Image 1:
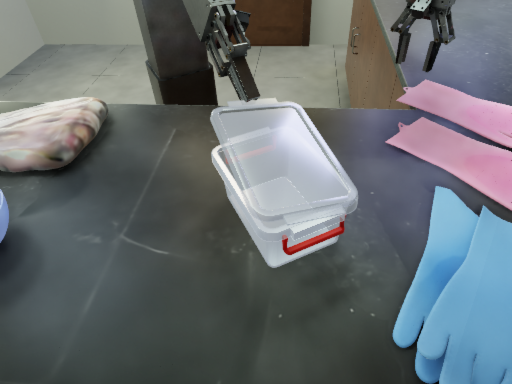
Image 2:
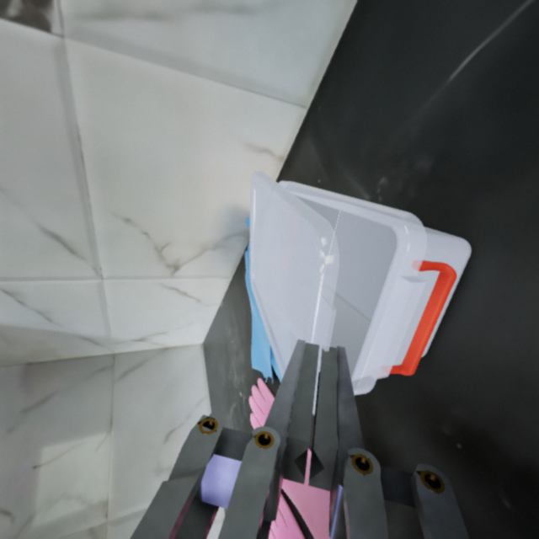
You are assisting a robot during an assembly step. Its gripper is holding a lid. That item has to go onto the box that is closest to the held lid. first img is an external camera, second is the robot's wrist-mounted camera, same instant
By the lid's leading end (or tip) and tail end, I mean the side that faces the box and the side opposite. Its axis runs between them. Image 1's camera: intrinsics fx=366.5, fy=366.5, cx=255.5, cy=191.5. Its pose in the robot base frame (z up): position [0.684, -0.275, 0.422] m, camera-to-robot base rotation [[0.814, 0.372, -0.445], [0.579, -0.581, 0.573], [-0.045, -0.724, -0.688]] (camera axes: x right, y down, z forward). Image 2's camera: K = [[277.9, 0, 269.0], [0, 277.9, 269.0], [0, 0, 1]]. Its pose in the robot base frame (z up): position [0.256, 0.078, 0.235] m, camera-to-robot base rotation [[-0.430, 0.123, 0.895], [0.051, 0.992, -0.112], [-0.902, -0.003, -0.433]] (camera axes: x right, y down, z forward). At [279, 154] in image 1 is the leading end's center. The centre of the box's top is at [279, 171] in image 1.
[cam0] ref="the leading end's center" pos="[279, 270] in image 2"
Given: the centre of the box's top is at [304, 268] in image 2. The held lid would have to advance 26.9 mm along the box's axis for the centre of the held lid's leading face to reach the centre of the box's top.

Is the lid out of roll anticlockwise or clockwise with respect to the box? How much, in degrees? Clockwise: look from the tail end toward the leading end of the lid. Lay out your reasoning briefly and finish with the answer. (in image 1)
Across its leading end, its midline runs from [227, 161] to [325, 148]
Matched to the box, that would run from [229, 164] to [324, 145]
So it's rolled about 4° clockwise
So: clockwise, 4°
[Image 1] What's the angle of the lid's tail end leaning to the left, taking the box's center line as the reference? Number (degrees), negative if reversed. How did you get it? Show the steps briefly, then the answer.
Leading end at [279, 154]
10 mm back along its center line: [281, 149]
If it were straight, that would be at [279, 148]
The difference has a component of 1.7 px to the right
At about 0.76 px/mm, that's 1.7 / 0.76 = 2.2 mm
Its tail end leans asin(2.2 / 10) = 13° that way, so its leading end points to the left
So: -13
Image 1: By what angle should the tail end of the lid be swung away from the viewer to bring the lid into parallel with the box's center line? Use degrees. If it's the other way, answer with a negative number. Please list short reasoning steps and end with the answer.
Leading end at [279, 154]
10 mm back along its center line: [281, 149]
If it were straight, that would be at [279, 148]
The difference has a component of 0.4 px toward the viewer
At about 0.46 px/mm, that's 0.4 / 0.46 = 0.9 mm
Its tail end leans asin(0.9 / 10) = 5° that way, so its leading end points away from the viewer
So: 5
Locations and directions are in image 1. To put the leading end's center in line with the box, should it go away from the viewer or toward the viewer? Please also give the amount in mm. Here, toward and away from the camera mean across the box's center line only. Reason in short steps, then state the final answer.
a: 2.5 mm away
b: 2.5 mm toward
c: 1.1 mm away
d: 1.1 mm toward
Image 1: leading end at [279, 154], box at [279, 171]
Image 2: leading end at [279, 270], box at [304, 268]
Let g be the gap along the axis, d the offset away from image 1's camera, and s the offset to the right in image 1
s ≈ 0.5 mm
In image 1 it looks 22.1 mm out along the axis: 0.76 g + 0.65 d = 22.1
In image 2 it looks 22.0 mm out along the axis: 0.84 g - 0.35 d + 0.41 s = 22.0
Solving: g = 27.0 mm, d = 2.5 mm
So: b
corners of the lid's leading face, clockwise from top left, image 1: [206, 111], [296, 104], [362, 203], [254, 225]
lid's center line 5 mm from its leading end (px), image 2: [273, 271]
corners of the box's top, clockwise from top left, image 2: [270, 177], [434, 223], [359, 418], [253, 286]
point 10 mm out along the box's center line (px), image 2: [294, 268]
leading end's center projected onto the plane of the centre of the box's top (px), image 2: [304, 270]
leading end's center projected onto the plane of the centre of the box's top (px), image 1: [279, 170]
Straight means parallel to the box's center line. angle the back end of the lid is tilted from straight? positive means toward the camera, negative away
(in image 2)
-13°
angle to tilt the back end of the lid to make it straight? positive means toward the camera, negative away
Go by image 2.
+13°
